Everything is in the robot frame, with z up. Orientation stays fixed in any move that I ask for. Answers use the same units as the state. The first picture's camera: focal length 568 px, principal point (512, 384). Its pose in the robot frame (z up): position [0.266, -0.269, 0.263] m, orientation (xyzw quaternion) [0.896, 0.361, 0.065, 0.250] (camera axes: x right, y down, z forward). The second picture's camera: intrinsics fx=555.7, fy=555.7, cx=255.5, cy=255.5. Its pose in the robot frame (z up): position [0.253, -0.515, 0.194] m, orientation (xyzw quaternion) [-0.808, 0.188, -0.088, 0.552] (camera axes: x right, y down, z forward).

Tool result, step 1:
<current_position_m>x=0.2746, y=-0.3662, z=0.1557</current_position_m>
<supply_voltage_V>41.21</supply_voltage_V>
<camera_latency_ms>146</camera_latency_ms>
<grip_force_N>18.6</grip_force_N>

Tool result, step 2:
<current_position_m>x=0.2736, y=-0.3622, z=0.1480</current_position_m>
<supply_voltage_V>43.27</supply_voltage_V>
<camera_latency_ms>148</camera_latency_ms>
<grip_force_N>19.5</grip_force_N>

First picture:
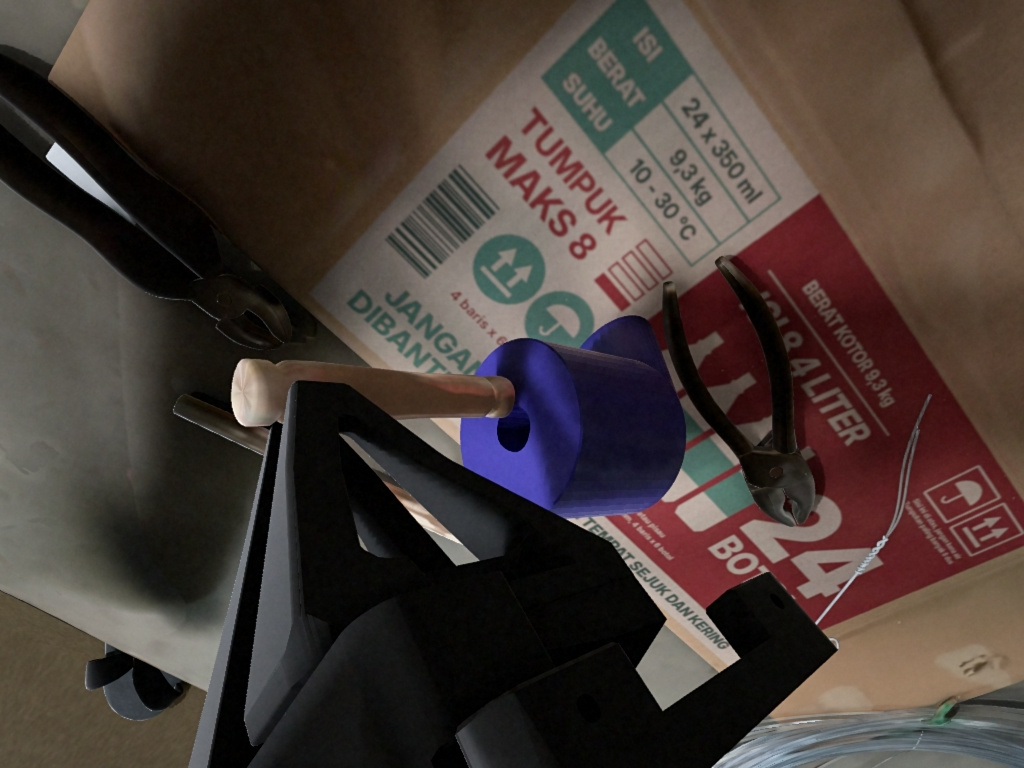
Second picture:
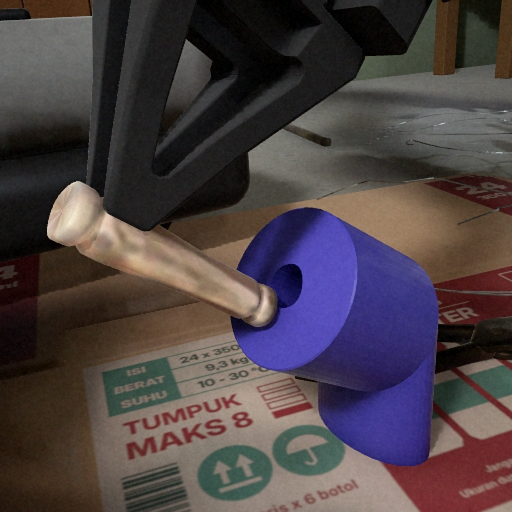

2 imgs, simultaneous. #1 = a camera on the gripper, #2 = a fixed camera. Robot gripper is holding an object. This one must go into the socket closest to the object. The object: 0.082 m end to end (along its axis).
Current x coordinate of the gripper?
0.2736
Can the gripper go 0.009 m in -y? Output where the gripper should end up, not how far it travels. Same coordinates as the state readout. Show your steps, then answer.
Now at x=0.2736, y=-0.3622, z=0.1480
Move by x=0.0000, y=-0.0090, z=0.0000
x: 0.2736 + 0.0000 = 0.2736
y: -0.3622 - 0.0090 = -0.3712
z: 0.1480 + 0.0000 = 0.1480
Answer: x=0.2736, y=-0.3712, z=0.1480
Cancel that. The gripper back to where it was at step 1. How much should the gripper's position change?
x=0.0010, y=-0.0040, z=0.0077
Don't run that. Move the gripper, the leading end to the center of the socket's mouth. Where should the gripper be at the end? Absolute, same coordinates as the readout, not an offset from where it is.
x=0.2821, y=-0.3644, z=0.1554
